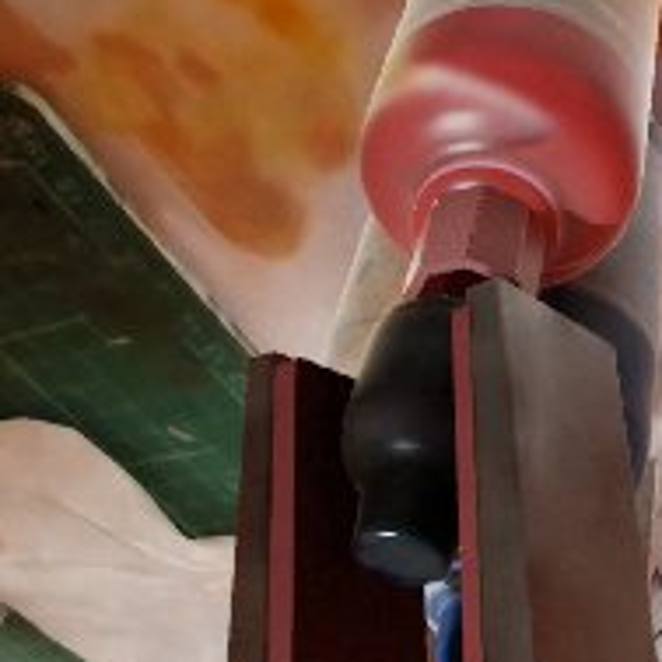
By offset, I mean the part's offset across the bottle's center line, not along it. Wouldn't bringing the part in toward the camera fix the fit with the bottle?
Yes

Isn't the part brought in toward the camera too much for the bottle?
No
